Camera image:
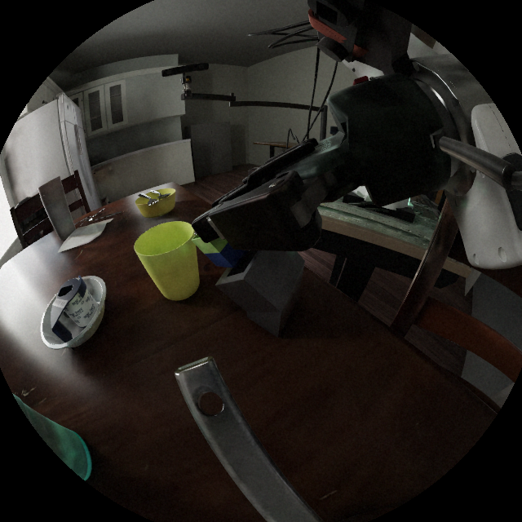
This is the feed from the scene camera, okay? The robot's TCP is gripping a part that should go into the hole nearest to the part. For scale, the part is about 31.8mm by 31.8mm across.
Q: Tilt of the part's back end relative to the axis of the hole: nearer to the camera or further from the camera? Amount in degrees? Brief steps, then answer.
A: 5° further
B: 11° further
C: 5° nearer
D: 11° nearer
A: If it were straight, the part would be seen about 76° from end-on
It's seen about 65° from end-on
Its back end leans 76 - 65 = 11° nearer to the camera, so its leading end points further from the camera
=> D
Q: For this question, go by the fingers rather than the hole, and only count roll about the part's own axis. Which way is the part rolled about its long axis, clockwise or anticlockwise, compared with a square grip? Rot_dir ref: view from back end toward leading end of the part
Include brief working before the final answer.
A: Across its leading end, its midline runs from [228, 267] to [243, 248]
Square in the fingers, that would run from [231, 267] to [240, 248]
So it's rolled about 19° clockwise
=> Clockwise
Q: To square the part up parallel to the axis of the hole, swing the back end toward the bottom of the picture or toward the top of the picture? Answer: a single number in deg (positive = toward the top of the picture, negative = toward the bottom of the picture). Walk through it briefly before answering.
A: Leading end at [236, 257]
20 mm back along its center line: [223, 243]
If it were straight, that would be at [222, 244]
The difference has a component of 1.3 px toward the top of the picture
At about 1.03 px/mm, that's 1.3 / 1.03 = 1.3 mm
Its back end leans asin(1.3 / 20) = 4° that way, so its leading end points toward the bottom of the picture
=> -4
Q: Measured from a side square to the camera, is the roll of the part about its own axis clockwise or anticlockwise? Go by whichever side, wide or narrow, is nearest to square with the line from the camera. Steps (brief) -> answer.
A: Across its leading end, its midline runs from [228, 267] to [243, 248]
Square to the camera, that would run from [226, 266] to [245, 248]
So it's rolled about 25° anticlockwise
=> Anticlockwise
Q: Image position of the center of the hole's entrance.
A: [243, 261]
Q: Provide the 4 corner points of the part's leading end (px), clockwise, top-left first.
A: [235, 248], [251, 247], [236, 268], [221, 267]
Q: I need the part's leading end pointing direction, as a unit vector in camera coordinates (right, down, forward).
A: [0.55, 0.66, 0.51]
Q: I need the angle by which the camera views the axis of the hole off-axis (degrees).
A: 74
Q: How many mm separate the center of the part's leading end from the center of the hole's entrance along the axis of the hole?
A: 4.7 mm
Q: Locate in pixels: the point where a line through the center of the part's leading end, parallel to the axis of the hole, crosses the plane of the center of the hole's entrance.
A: [239, 260]
